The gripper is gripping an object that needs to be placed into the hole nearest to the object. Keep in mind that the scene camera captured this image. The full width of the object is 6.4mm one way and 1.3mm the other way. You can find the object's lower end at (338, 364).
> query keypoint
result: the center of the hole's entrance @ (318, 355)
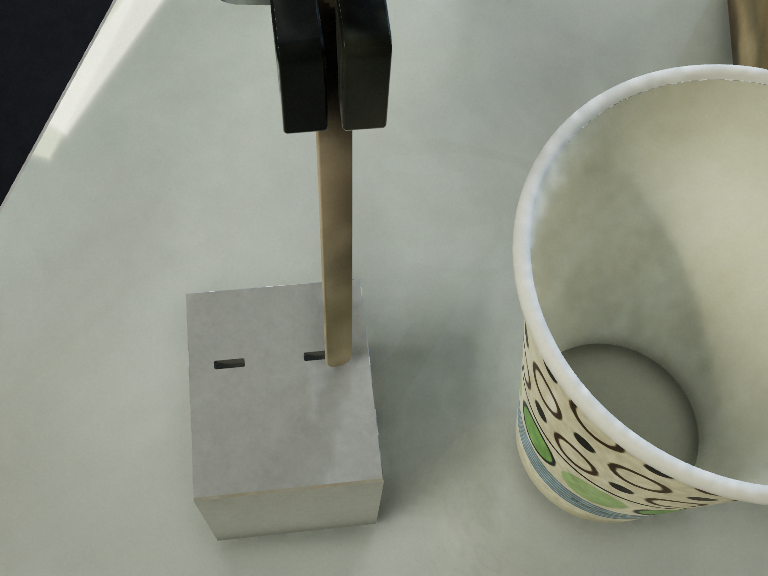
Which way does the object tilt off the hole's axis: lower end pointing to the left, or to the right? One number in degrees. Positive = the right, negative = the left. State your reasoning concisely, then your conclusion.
Lower end at (338, 364)
50 mm back along its center line: (336, 233)
If it were straight, that would be at (339, 274)
The difference has a component of 2.0 px to the left
At about 5.18 px/mm, that's 2.0 / 5.18 = 0.4 mm
Its back end leans asin(0.4 / 50) = 0° that way
So: 0
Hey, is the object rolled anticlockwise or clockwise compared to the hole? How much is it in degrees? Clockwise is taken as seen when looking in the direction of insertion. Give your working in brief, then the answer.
Across its lower end, its midline runs from (328, 367) to (349, 360)
Matched to the hole, that would run from (327, 365) to (350, 362)
So it's rolled about 14° anticlockwise
So: 14° anticlockwise
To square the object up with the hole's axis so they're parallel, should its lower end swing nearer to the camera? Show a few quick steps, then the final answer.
Lower end at (338, 364)
50 mm back along its center line: (336, 233)
If it were straight, that would be at (339, 274)
The difference has a component of 43.7 px further from the camera
At about 4.65 px/mm, that's 43.7 / 4.65 = 9.4 mm
Its back end leans asin(9.4 / 50) = 11° that way, so its lower end points nearer to the camera
So: No
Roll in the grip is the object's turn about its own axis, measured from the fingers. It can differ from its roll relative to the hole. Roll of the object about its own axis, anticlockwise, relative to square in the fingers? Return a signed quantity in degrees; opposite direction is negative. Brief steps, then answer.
Across its lower end, its midline runs from (328, 367) to (349, 360)
Square in the fingers, that would run from (327, 365) to (350, 362)
So it's rolled about 14° anticlockwise
So: 14
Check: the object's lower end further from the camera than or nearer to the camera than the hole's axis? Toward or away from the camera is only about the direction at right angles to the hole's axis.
Nearer
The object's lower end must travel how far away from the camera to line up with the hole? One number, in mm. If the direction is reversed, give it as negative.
2.5
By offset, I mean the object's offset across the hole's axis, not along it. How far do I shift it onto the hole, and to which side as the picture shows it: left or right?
4.7 mm to the left
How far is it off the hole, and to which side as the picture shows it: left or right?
4.7 mm to the right
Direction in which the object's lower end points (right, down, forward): [-0.03, 0.57, 0.82]
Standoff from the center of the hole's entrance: 0.6 mm
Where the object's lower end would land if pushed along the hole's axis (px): (338, 364)
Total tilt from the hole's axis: 11°
